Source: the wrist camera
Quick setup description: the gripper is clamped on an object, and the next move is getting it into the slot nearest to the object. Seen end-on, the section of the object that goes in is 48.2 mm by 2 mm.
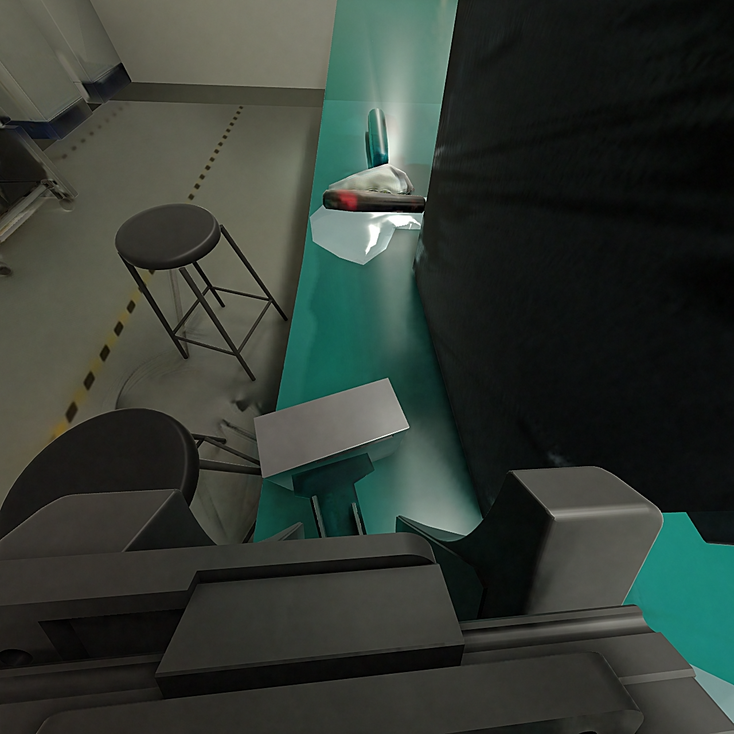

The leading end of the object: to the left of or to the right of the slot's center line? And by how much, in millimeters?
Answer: 17.5 mm left
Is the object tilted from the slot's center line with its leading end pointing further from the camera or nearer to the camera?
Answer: Further
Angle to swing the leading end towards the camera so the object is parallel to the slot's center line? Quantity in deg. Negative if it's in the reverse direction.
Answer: 4
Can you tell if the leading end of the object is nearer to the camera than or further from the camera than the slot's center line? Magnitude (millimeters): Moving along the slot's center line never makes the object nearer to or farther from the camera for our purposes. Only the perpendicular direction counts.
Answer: Hard to tell from this view: probably between 12.0 mm nearer and 1.0 mm further. I'd look again from closer, or from another side.
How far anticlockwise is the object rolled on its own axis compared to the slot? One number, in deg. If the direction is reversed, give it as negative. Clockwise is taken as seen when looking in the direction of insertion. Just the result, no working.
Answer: -3
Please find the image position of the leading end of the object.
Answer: [330, 462]
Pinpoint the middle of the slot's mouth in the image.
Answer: [355, 448]
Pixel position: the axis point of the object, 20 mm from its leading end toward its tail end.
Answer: [339, 496]
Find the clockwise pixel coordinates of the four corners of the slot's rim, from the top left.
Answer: [315, 461], [393, 434], [392, 437], [316, 463]
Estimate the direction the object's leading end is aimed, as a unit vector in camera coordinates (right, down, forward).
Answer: [-0.32, -0.79, 0.52]
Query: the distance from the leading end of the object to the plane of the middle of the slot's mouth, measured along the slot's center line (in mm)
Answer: 3.4
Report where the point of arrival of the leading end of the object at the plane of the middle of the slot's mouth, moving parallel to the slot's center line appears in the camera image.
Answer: [328, 457]
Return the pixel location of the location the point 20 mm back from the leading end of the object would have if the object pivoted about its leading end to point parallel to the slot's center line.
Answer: [339, 497]
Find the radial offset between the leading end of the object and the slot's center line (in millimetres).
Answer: 17.7
